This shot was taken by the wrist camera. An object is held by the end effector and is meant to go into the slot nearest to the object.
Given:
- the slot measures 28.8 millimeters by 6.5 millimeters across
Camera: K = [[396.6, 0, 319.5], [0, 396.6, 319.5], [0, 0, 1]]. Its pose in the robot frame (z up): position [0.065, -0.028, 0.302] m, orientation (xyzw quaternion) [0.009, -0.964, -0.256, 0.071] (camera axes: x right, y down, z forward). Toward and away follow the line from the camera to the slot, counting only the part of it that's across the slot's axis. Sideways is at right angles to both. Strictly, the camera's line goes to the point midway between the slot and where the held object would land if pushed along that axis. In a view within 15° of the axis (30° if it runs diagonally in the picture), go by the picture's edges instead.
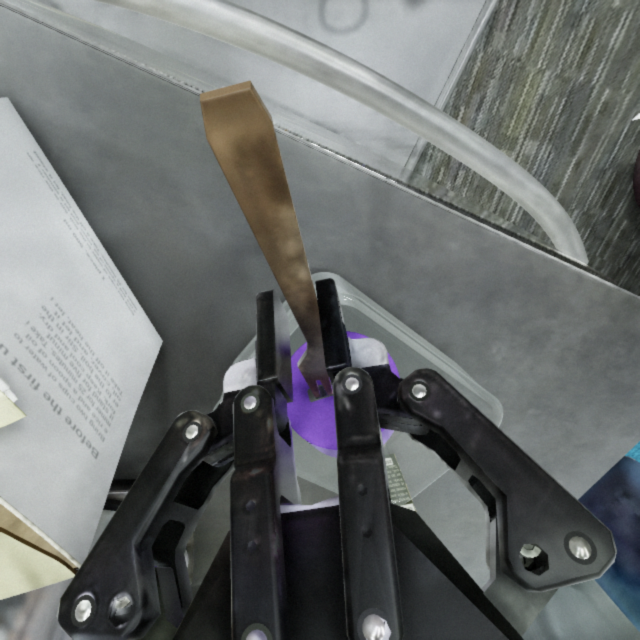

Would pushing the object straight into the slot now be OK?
No. Swing the object's rear end 2 degrees left and 4 degrees towards the camera, pivoting on its leading end. Twist it 7 degrees counterclockwise, as seen from its rear end. Shift the object 2.3 mm right and 3.4 mm away from the camera. Then slide it straight in.
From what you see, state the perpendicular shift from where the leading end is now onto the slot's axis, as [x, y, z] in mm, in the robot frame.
[-1.0, -2.4, -3.1]
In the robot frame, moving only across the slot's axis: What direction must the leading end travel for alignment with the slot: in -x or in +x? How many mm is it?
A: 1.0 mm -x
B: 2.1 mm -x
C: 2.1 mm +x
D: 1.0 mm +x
A
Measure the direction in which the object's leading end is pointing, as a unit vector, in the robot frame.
[-0.27, 0.84, -0.46]
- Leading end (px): (336, 391)
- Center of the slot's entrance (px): (338, 386)
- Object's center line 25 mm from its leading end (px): (329, 373)
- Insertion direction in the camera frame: [0.17, 0.43, 0.89]
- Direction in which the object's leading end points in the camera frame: [0.16, 0.50, 0.85]
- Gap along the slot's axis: 4.5 mm
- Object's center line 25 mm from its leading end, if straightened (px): (329, 377)
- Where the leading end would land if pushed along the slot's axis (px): (337, 393)
